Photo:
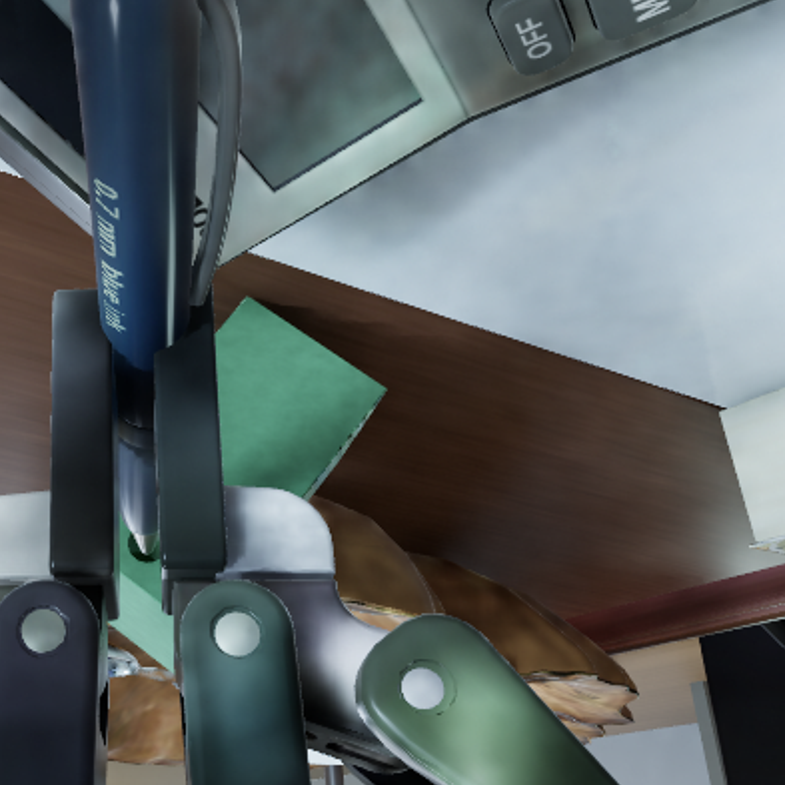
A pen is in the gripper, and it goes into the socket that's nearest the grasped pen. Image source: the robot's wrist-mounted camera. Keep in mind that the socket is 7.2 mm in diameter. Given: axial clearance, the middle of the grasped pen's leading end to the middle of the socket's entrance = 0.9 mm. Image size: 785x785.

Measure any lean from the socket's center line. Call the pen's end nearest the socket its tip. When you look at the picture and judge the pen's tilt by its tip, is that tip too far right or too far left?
The tip is too far right.

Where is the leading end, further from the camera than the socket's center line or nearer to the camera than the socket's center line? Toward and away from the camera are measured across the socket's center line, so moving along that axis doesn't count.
nearer

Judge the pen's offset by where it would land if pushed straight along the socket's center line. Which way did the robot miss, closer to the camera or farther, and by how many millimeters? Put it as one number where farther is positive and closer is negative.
-2 mm

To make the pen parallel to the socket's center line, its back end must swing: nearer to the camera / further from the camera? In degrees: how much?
1 degree nearer
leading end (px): (147, 550)
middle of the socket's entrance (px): (147, 543)
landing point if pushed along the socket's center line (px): (146, 552)
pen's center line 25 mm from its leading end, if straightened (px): (162, 502)
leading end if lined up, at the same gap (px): (147, 542)
